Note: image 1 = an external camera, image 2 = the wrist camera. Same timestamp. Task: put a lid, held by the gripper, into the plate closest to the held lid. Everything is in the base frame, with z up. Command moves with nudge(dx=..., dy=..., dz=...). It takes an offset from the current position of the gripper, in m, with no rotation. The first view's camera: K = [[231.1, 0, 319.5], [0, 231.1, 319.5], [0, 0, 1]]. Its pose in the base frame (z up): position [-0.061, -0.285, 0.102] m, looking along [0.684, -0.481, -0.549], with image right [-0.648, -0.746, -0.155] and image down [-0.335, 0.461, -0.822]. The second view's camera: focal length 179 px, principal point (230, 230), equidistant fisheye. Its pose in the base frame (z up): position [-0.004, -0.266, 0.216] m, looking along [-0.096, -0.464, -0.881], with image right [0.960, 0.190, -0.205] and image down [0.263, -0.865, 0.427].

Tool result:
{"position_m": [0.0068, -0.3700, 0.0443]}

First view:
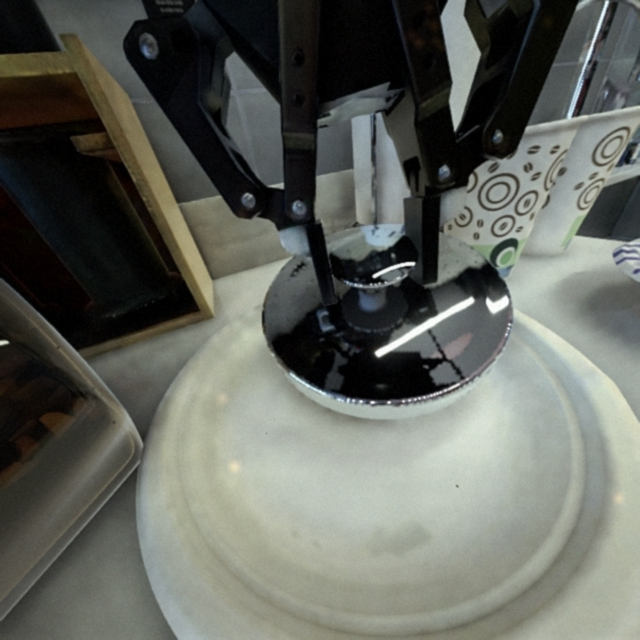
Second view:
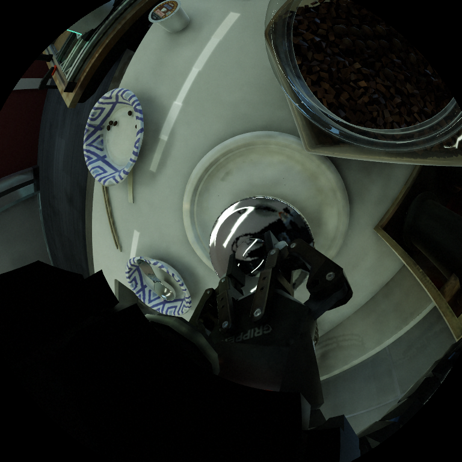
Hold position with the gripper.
nudge(dx=0.0000, dy=0.0000, dz=0.0000)
